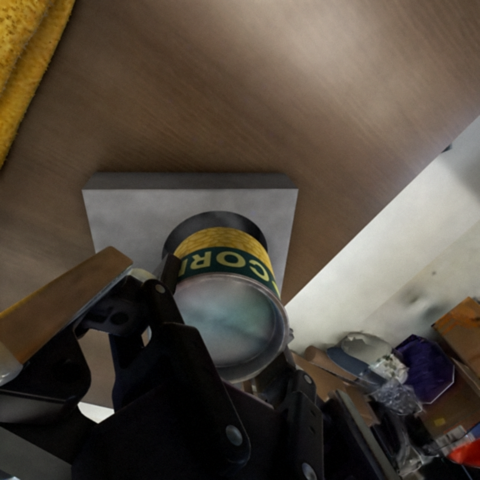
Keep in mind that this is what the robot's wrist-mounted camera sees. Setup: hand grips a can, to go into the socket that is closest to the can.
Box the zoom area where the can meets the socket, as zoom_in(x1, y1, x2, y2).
zoom_in(70, 140, 340, 410)
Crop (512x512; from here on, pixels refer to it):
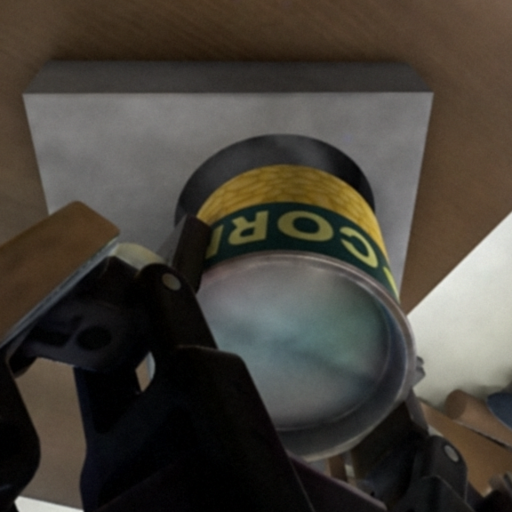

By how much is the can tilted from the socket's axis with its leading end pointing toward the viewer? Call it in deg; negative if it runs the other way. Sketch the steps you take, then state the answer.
If it were straight, the can would be seen about 38° from end-on
It's seen about 31° from end-on
Its back end leans 38 - 31 = 7° toward the viewer, so its leading end points away from the viewer
Final answer: -7

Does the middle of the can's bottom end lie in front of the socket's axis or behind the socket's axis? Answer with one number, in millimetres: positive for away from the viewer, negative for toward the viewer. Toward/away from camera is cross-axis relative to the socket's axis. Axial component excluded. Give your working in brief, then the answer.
Leading end at (286, 252), socket at (277, 224)
Gap along the axis ≈ 7.1 mm
Pushed straight in, it lands at (284, 240)
Its miss has a component of 16.8 px away from the viewer
Scale that way ≈ 2.37 px/mm
Offset = 16.8 / 2.37 = 7.1 mm
Final answer: 7.1

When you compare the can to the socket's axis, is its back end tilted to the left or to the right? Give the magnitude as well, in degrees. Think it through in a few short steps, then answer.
Leading end at (286, 252)
50 mm back along its center line: (283, 353)
If it were straight, that would be at (307, 369)
The difference has a component of 20.5 px to the left
At about 3.89 px/mm, that's 20.5 / 3.89 = 5.3 mm
Its back end leans asin(5.3 / 50) = 6° that way, so its leading end points to the right
Final answer: 6° left

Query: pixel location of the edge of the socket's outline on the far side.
(290, 298)

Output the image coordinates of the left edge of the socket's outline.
(177, 242)

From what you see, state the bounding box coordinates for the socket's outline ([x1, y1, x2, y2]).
[174, 133, 374, 300]

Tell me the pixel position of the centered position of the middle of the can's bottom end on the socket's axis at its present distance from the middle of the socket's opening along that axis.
(279, 236)
